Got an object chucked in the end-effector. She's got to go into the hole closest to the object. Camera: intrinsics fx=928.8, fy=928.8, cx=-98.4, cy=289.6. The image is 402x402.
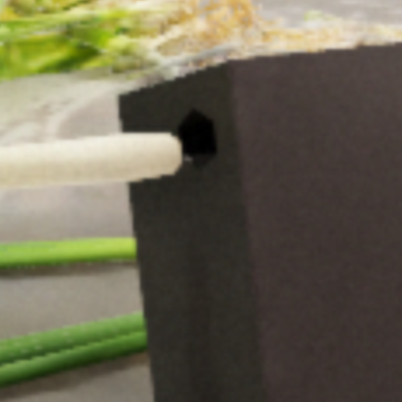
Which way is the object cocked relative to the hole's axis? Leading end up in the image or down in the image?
Down

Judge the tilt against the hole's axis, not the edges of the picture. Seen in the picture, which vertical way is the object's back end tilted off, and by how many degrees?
Up, 2°

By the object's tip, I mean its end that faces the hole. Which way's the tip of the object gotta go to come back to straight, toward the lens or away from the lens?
Away

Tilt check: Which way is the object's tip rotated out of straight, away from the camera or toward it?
The tip is rotated 3° toward the camera.
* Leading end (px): [178, 153]
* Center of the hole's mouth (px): [197, 139]
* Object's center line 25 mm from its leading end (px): [24, 166]
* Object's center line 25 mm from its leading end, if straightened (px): [29, 173]
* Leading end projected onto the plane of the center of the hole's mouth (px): [193, 151]
